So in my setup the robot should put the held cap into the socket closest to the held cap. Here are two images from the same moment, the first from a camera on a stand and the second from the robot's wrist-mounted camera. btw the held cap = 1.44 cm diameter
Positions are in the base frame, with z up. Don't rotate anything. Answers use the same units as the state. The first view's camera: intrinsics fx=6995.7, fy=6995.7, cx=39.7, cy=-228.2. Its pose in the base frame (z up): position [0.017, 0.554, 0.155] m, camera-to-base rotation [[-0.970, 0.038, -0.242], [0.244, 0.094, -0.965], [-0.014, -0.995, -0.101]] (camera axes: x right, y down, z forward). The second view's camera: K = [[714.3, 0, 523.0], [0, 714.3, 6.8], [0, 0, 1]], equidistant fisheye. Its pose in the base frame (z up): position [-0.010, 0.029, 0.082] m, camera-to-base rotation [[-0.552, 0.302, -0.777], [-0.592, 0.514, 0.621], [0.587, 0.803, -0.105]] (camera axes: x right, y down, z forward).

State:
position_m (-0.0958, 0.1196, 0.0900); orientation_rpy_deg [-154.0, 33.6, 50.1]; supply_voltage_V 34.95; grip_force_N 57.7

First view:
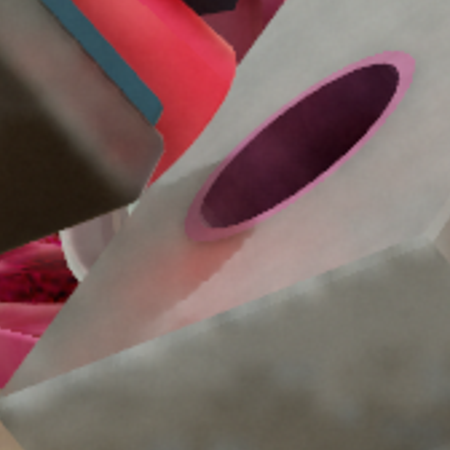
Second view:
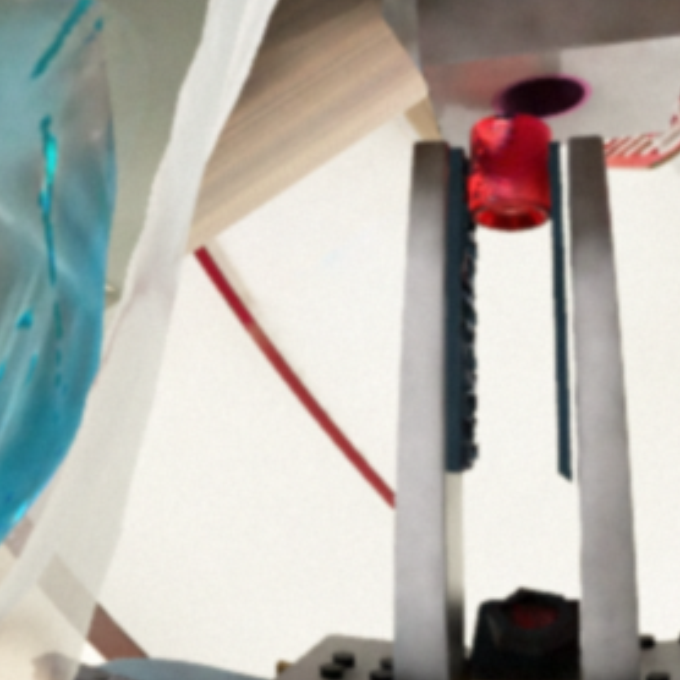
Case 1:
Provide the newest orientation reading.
[-154.0, 33.6, 50.1]
